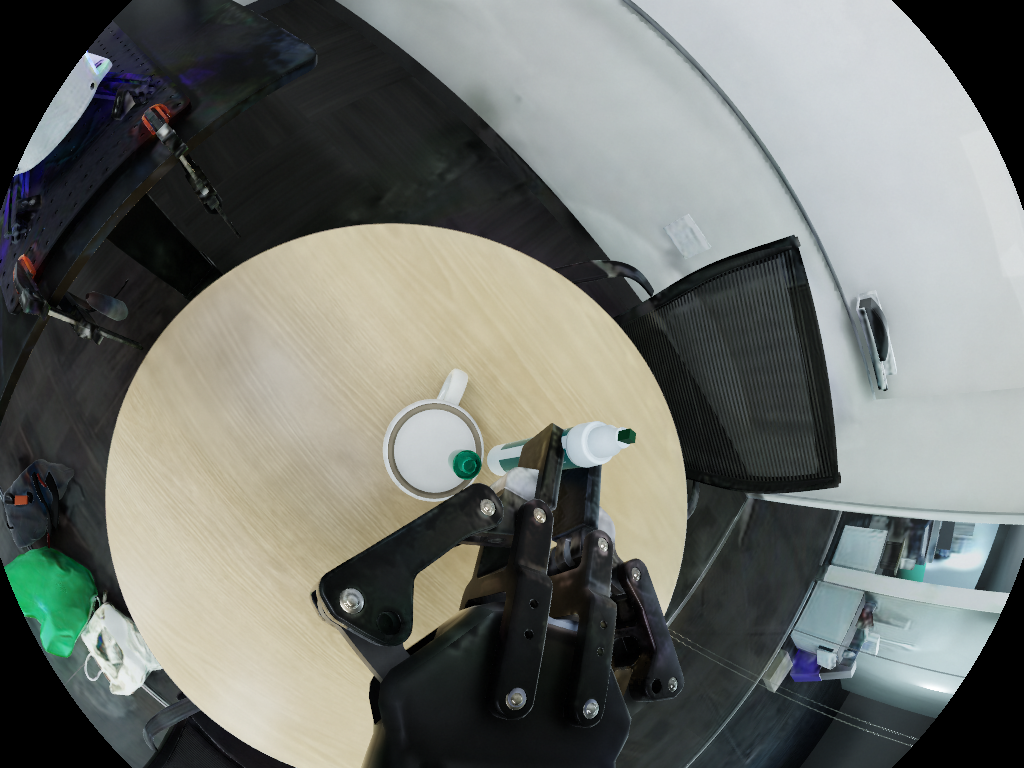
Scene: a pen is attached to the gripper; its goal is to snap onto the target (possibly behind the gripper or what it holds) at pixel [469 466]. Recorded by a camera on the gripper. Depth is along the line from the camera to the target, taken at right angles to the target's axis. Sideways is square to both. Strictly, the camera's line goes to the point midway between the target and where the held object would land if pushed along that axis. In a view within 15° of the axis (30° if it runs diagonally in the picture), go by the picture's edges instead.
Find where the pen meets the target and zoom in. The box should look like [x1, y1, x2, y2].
[440, 410, 560, 530]
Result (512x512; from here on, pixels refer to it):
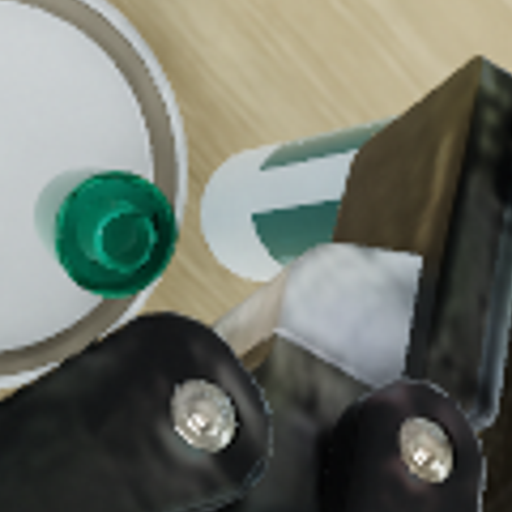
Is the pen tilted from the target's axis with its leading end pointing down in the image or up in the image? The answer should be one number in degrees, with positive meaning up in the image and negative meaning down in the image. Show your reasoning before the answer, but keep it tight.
Leading end at (261, 215)
20 mm back along its center line: (323, 205)
If it were straight, that would be at (315, 233)
The difference has a component of 29.3 px up in the image
At about 7.92 px/mm, that's 29.3 / 7.92 = 3.7 mm
Its back end leans asin(3.7 / 20) = 11° that way, so its leading end points down in the image
Final answer: -11
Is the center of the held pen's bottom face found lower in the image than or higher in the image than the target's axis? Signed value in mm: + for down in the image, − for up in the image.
-10.6
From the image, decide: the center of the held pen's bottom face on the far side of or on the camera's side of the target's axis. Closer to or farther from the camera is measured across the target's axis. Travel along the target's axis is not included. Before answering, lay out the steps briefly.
Leading end at (261, 215), target at (125, 239)
Gap along the axis ≈ 14.1 mm
Pushed straight on, it lands at (228, 203)
Its miss has a component of 80.4 px away from the camera
Scale that way ≈ 6.6 px/mm
Offset = 80.4 / 6.6 = 12.2 mm
Final answer: Far side
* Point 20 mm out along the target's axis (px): (165, 260)
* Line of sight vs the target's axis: 17°
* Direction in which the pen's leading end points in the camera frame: [-0.41, 0.25, 0.88]
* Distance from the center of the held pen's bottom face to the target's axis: 16.1 mm
